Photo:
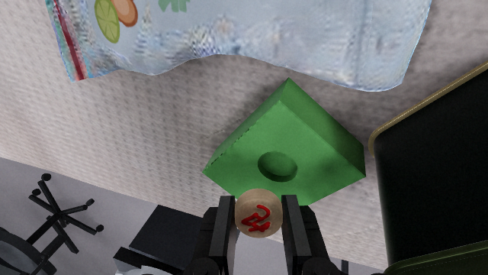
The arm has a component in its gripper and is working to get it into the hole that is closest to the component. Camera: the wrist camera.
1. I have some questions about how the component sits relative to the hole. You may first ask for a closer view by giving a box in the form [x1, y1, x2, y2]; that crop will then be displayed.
[190, 80, 350, 240]
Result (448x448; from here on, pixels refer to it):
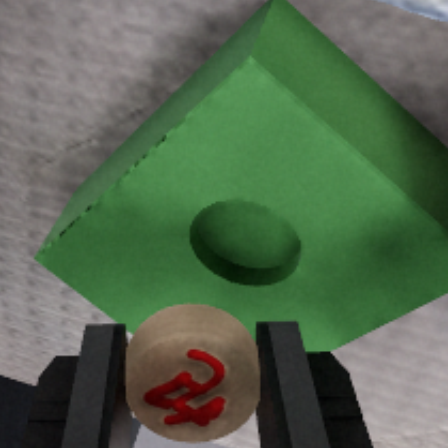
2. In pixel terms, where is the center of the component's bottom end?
[191, 355]
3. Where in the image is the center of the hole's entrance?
[244, 244]
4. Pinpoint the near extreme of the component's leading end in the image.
[203, 300]
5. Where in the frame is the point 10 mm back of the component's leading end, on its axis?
[192, 392]
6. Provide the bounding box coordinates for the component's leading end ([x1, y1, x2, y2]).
[127, 300, 256, 407]
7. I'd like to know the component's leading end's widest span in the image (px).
129 px
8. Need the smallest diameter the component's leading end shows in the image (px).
107 px
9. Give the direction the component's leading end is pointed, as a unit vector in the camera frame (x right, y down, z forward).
[0.04, -0.38, 0.93]
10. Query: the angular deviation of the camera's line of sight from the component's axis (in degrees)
37 degrees
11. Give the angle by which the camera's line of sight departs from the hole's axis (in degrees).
44 degrees
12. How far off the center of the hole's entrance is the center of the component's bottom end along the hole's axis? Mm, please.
37.3 mm
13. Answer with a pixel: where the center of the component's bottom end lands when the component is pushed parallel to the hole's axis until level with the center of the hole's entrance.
[234, 223]
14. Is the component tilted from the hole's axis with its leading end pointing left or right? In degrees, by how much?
Left, 12 degrees
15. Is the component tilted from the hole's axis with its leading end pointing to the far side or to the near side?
Far side
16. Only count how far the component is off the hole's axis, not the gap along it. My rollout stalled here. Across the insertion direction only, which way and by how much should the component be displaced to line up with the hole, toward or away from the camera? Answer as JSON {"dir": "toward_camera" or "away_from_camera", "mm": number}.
{"dir": "away_from_camera", "mm": 5.3}
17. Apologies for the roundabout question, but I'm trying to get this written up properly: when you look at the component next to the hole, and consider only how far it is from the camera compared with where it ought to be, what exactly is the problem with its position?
It's too close to the camera
